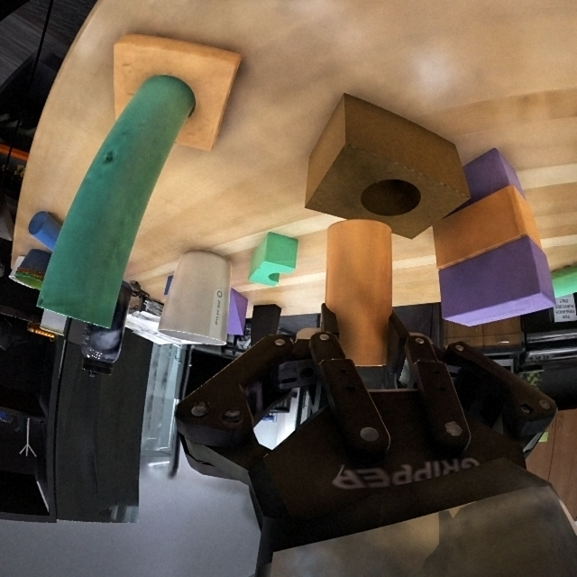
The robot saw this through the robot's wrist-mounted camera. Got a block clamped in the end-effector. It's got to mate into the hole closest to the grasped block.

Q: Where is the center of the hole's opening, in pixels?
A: [390, 199]
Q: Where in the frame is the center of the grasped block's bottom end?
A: [359, 230]
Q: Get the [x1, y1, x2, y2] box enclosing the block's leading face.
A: [327, 218, 391, 240]
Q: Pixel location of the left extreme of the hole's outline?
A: [360, 200]
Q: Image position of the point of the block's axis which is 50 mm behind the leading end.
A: [357, 316]
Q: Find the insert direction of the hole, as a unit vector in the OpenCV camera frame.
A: [0.10, -0.94, 0.32]
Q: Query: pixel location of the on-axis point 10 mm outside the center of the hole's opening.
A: [391, 212]
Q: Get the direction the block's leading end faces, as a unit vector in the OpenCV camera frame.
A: [0.06, -0.99, 0.13]
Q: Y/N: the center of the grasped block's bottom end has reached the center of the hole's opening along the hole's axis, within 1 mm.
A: no
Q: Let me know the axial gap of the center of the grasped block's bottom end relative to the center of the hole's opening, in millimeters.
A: 25 mm
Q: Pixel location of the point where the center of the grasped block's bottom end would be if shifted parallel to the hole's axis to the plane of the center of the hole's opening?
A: [358, 196]
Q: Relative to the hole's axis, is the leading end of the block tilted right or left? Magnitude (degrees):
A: right, 1 degree
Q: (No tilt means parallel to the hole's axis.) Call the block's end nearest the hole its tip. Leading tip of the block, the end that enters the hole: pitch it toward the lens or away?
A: Away
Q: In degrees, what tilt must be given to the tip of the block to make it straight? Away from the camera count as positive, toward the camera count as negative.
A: +12°
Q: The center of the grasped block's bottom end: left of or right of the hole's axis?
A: left
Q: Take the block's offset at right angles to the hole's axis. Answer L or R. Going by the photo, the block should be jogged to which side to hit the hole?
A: R
